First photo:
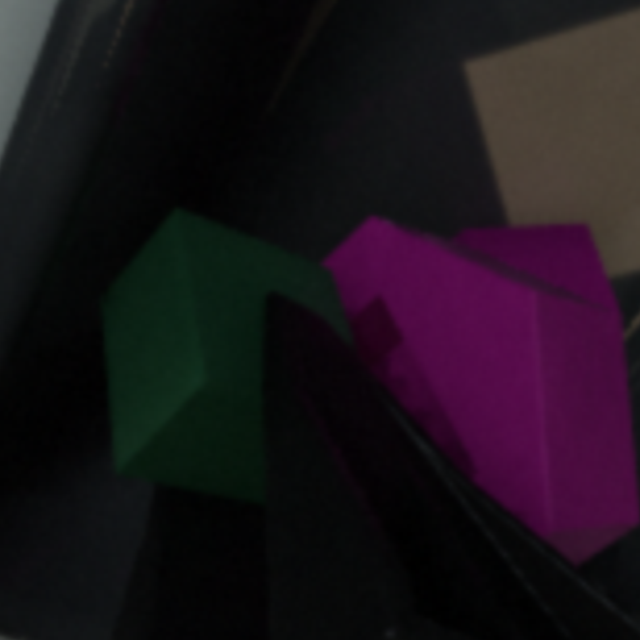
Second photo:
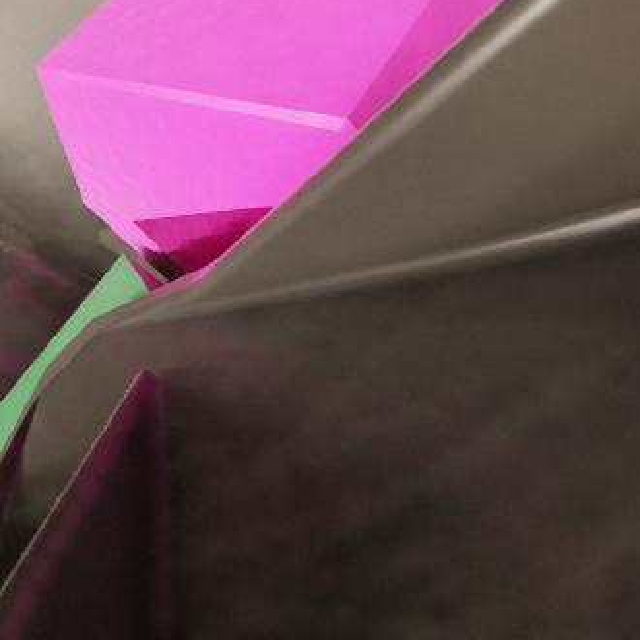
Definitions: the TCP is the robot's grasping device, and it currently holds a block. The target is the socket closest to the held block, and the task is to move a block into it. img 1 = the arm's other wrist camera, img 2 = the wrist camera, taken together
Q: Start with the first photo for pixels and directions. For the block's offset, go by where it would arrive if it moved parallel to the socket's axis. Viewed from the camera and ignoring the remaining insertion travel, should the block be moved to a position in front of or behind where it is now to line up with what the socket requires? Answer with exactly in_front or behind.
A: in_front

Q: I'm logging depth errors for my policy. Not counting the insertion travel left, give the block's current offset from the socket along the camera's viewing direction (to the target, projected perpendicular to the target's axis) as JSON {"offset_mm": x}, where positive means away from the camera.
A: {"offset_mm": 10.5}

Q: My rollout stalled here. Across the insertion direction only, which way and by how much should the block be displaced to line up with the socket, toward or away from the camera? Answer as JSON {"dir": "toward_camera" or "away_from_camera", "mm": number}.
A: {"dir": "toward_camera", "mm": 10.5}

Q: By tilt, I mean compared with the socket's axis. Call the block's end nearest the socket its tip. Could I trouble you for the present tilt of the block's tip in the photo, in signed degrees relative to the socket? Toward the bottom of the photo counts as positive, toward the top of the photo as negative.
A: +10°

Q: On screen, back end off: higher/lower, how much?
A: Higher, 10°

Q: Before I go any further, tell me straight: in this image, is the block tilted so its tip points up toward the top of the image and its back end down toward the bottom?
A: No

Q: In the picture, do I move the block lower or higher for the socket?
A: Move it lower in the picture.

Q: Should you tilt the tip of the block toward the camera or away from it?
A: away

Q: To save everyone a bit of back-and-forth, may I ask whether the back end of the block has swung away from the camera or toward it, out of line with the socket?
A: Away

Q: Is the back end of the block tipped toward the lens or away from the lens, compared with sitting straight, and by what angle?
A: Away from the lens, 13°
